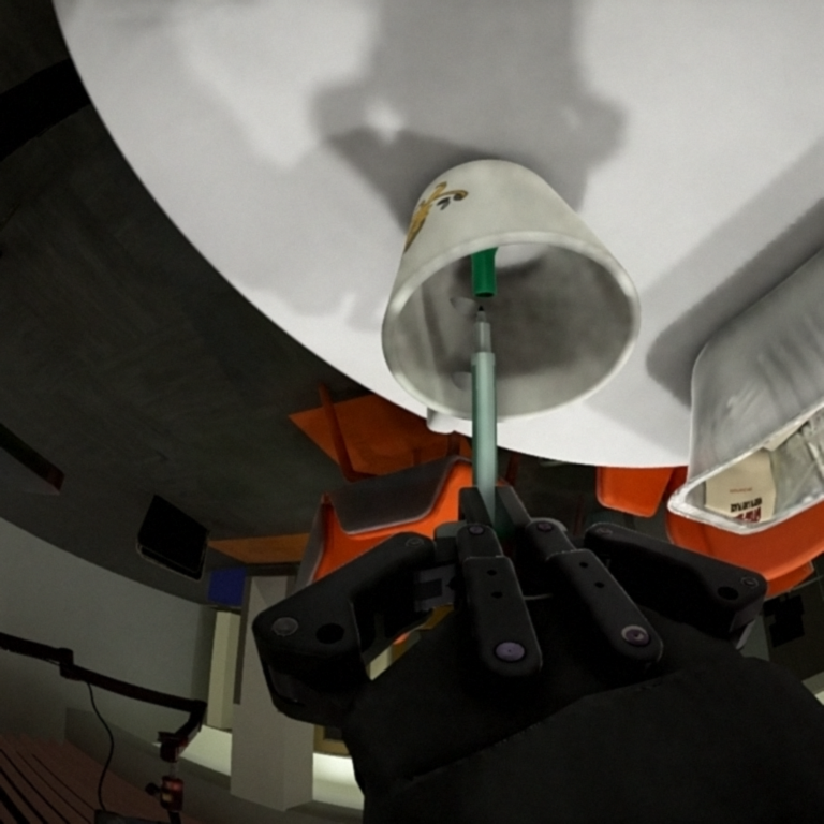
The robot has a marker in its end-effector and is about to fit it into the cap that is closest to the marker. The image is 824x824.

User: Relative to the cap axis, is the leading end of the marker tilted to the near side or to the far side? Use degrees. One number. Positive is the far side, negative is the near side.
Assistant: 2
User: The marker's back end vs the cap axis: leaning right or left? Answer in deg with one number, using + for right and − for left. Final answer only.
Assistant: 1
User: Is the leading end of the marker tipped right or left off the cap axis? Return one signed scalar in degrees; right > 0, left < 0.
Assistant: -1
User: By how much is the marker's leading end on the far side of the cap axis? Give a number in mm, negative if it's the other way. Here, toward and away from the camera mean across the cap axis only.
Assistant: -3
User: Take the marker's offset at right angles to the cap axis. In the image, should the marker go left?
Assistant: No
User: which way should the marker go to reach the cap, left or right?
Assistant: right
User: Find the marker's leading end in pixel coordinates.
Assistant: (480, 305)
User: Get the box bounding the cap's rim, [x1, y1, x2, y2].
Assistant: [476, 292, 493, 297]
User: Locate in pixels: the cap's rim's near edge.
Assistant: (484, 292)
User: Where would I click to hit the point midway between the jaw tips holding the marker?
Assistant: (484, 509)
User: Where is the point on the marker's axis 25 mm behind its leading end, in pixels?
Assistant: (483, 363)
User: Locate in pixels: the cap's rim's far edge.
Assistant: (484, 297)
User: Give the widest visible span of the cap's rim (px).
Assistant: 16
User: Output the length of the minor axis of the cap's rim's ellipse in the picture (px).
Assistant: 5
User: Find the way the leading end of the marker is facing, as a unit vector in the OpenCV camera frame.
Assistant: [0.00, -1.00, 0.08]
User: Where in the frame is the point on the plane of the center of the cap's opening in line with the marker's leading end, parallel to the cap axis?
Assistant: (480, 292)
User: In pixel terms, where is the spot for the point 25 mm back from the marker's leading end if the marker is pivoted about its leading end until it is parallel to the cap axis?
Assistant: (482, 363)
